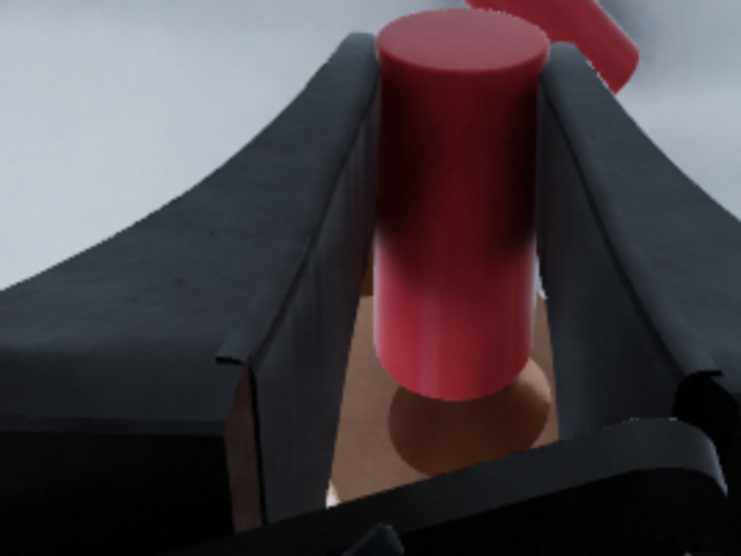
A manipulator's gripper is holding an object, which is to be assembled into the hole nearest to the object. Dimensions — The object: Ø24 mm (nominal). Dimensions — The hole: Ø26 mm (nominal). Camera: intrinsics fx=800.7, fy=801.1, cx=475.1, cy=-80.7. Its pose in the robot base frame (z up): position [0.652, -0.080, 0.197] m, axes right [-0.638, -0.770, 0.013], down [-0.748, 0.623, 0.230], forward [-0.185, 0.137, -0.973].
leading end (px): (453, 338)
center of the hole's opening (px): (469, 404)
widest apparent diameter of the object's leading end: 158 px
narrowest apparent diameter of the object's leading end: 117 px
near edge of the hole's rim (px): (482, 476)
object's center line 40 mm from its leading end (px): (460, 96)
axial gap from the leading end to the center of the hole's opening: 14.1 mm
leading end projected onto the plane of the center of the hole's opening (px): (468, 414)

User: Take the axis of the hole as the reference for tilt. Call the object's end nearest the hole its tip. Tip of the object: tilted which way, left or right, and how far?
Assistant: 11° to the left

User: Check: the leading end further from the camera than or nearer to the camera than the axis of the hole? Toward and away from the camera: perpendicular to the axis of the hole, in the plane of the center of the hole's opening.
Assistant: nearer

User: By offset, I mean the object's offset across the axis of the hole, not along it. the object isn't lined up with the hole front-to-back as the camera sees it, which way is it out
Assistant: forward, toward the camera

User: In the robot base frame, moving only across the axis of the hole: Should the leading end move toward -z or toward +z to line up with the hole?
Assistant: -z

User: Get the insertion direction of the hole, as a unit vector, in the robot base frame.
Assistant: [-0.86, 0.51, 0.00]

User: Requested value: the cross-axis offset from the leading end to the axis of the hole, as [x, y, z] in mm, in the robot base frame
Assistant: [-0.1, -0.1, -1.7]
